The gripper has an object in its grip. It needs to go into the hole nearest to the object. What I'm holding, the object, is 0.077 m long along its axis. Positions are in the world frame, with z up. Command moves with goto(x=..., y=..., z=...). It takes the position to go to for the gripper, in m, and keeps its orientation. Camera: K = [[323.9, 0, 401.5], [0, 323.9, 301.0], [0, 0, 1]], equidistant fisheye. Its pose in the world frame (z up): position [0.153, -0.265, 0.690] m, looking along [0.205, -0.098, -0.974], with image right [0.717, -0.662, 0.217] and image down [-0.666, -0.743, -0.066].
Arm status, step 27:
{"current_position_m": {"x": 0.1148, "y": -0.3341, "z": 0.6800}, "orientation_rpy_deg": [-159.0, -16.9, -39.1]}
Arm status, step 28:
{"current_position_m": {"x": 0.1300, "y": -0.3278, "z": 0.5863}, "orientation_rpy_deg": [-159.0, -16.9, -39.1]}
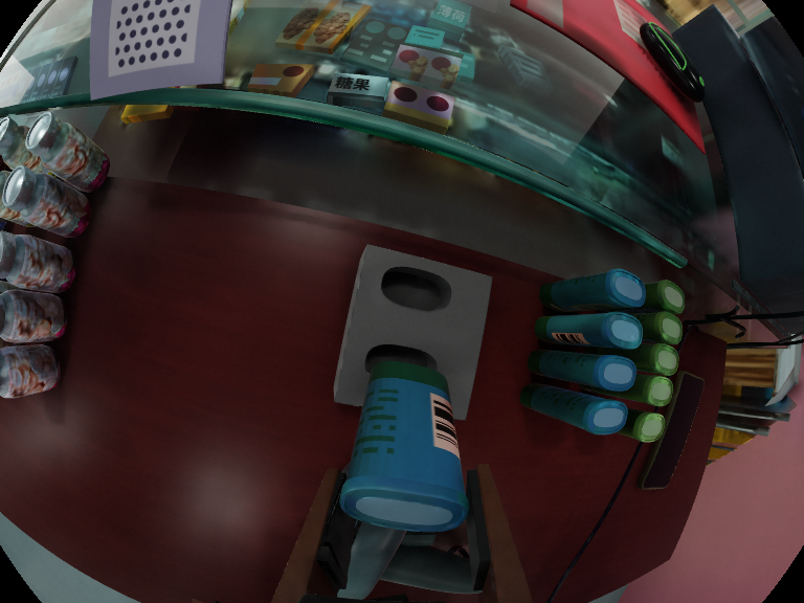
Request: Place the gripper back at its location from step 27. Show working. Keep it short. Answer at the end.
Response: Now at {"x": 0.1300, "y": -0.3278, "z": 0.5863}
Move by {"x": -0.0152, "y": -0.0063, "z": 0.0937}
x: 0.1300 - 0.0152 = 0.1148
y: -0.3278 - 0.0063 = -0.3341
z: 0.5863 + 0.0937 = 0.6800
Answer: goto(x=0.1148, y=-0.3341, z=0.6800)
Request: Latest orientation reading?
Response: [-159.0, -16.9, -39.1]
